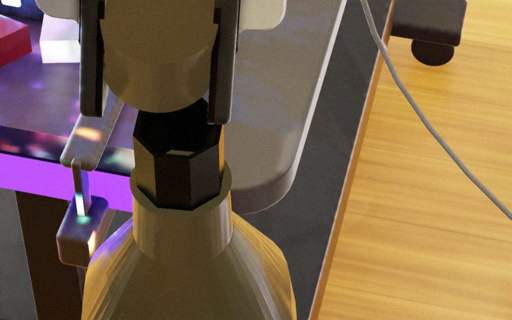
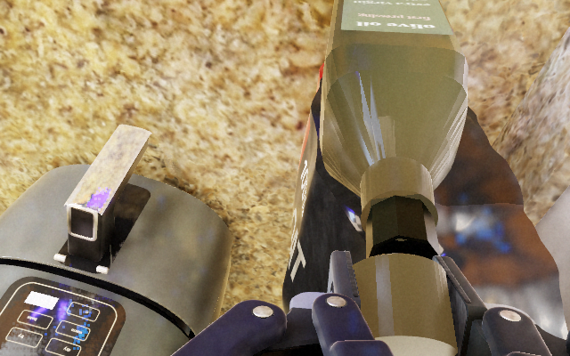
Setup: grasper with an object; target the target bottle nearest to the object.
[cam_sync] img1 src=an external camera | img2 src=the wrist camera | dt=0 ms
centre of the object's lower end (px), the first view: (159, 65)
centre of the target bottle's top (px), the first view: (178, 126)
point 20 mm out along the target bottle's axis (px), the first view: (176, 76)
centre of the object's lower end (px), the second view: (394, 276)
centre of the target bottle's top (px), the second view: (403, 261)
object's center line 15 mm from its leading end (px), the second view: (398, 321)
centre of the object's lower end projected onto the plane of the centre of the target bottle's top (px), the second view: (392, 242)
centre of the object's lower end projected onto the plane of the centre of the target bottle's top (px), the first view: (161, 104)
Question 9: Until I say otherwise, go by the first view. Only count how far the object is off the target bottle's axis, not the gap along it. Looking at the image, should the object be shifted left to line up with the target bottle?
No
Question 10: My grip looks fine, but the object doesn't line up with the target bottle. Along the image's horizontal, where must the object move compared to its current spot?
To the right of it.
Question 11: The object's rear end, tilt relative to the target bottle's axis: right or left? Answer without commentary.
right
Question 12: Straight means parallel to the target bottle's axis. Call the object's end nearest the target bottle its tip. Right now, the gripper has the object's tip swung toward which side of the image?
Left
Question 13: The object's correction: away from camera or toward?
Toward the camera.
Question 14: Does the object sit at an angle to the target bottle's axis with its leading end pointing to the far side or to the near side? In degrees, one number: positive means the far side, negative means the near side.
14
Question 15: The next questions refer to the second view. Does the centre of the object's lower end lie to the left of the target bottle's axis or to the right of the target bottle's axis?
left
